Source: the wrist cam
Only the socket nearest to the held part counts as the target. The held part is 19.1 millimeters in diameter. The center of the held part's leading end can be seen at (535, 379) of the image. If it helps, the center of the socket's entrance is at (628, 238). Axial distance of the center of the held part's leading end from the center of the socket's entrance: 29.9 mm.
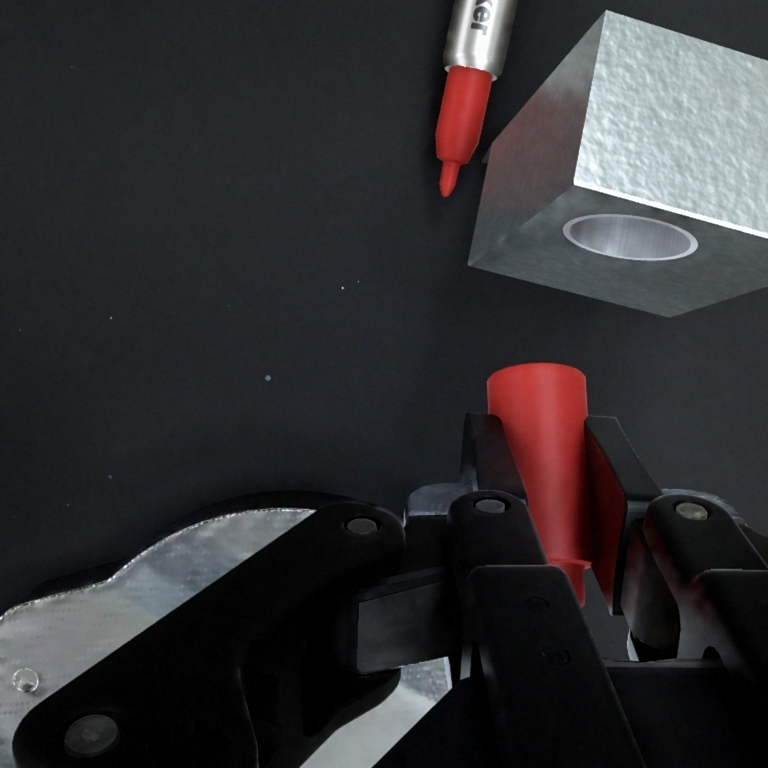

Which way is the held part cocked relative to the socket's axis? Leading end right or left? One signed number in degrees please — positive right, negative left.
-13

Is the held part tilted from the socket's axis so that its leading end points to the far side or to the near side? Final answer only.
far side

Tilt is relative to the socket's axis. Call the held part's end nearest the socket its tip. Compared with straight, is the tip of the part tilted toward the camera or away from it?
The tip is tilted 10° away from the camera.

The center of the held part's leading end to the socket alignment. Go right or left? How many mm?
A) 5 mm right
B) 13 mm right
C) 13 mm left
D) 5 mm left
B

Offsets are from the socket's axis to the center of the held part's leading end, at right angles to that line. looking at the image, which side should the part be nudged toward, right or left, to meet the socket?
right

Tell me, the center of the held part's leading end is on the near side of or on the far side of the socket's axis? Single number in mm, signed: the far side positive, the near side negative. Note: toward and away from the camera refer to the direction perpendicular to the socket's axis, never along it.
+4

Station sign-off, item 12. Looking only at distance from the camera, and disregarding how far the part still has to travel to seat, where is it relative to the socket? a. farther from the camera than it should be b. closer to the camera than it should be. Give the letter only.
a

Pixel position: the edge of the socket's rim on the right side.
(690, 247)

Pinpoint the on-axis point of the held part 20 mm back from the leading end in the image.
(540, 478)

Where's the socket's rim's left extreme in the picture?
(569, 230)

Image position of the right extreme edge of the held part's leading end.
(585, 377)

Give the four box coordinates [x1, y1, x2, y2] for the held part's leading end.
[487, 362, 585, 394]

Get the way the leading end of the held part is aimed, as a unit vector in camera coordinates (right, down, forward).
[0.02, -0.94, 0.33]

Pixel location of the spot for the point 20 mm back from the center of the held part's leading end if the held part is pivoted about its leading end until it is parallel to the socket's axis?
(517, 478)

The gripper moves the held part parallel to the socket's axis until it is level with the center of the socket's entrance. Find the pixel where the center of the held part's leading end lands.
(562, 235)
